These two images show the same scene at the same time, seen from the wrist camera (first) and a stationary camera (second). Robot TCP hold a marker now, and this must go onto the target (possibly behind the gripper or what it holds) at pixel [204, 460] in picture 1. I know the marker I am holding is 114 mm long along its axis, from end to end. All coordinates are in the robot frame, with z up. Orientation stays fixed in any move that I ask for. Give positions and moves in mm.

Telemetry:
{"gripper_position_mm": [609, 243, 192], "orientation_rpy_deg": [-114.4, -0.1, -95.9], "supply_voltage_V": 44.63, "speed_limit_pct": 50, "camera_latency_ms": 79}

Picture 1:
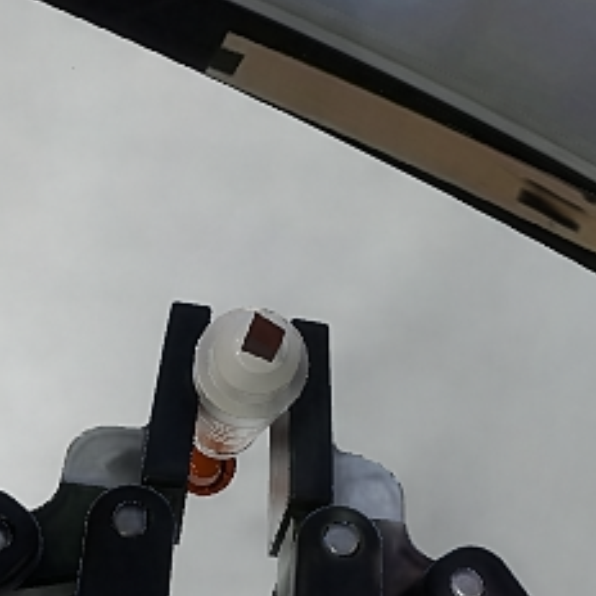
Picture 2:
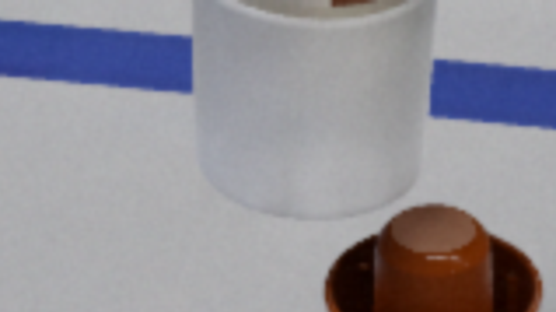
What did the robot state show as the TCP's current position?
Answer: [609, 243, 192]
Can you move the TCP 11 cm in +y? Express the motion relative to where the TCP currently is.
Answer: [0, 110, 0]
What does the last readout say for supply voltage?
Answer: 44.63 V
